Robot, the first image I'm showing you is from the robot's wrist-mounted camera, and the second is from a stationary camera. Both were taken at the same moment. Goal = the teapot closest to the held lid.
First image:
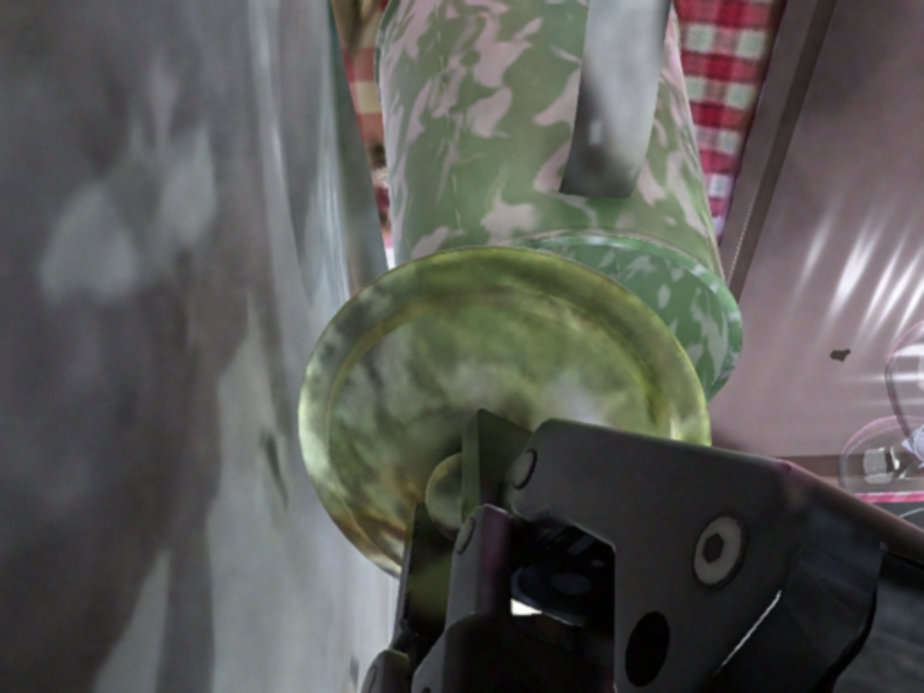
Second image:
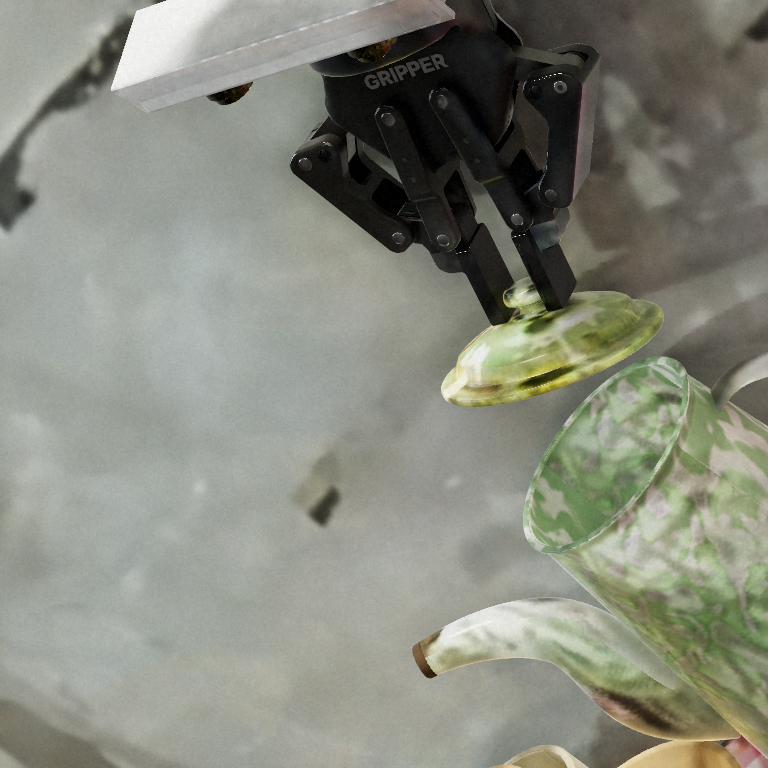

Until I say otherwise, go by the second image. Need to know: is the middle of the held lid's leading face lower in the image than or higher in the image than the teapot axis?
higher
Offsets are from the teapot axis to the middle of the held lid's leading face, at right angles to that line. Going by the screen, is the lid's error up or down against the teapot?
The error is up on the screen.
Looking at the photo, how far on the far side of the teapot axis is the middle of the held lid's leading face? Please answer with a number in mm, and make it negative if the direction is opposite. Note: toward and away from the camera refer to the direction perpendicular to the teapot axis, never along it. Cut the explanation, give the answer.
18.7
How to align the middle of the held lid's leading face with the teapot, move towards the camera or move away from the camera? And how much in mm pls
18.7 mm towards
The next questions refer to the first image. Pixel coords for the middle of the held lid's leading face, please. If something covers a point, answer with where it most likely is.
(497, 439)
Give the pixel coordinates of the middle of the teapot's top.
(567, 364)
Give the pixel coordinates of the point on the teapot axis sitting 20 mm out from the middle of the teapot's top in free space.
(575, 421)
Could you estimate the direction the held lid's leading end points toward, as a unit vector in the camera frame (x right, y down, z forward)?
[0.16, -0.32, 0.93]
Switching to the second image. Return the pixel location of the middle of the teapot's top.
(603, 452)
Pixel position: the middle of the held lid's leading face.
(553, 356)
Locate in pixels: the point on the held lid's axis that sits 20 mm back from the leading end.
(536, 311)
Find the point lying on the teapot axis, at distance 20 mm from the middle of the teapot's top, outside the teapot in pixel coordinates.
(567, 424)
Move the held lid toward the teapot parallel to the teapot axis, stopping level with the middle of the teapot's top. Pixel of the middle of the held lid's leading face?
(615, 405)
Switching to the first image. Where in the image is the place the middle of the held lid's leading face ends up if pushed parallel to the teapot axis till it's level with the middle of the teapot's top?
(491, 332)
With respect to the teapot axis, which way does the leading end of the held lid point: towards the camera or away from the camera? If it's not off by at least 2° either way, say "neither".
away
